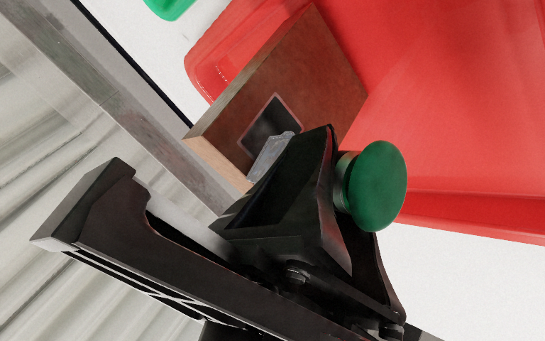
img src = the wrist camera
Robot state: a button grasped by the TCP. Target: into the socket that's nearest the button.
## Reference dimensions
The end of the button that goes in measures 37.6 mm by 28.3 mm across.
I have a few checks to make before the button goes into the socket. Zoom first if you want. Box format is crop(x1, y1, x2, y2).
crop(190, 61, 470, 341)
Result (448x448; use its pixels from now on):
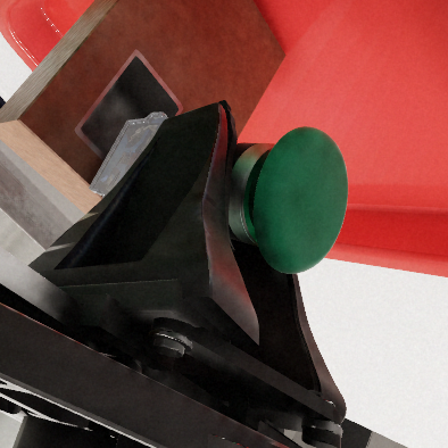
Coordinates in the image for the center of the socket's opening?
(133, 118)
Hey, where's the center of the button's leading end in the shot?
(132, 173)
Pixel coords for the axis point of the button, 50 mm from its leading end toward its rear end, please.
(237, 189)
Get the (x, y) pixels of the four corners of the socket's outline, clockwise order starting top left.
(136, 54), (179, 108), (131, 181), (79, 129)
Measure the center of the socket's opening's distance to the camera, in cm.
17.1 cm
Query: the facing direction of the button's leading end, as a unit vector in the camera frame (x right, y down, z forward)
[-0.60, -0.10, 0.79]
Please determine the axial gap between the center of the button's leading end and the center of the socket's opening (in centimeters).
0.2 cm
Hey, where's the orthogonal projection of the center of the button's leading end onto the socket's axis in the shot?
(136, 117)
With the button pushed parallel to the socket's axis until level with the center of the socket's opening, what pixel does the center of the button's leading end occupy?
(130, 173)
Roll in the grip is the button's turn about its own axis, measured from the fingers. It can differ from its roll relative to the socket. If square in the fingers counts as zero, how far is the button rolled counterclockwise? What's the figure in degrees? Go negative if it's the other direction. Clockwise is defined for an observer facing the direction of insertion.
+6
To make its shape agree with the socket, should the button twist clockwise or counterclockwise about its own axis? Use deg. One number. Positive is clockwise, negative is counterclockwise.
+8
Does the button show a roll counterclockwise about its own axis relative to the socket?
Yes
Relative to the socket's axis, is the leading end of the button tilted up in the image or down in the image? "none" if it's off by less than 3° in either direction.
Up
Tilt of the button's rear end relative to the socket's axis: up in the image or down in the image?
Down
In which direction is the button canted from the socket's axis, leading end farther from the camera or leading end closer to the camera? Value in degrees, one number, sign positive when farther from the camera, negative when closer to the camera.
-1
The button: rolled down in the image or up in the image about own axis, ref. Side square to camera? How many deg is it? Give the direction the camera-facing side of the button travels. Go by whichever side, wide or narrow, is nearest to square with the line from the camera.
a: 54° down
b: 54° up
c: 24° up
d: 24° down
c
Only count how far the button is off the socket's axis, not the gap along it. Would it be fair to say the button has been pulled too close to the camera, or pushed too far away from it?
pulled
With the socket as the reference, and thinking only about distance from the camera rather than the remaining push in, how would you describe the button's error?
Closer to the camera than the target
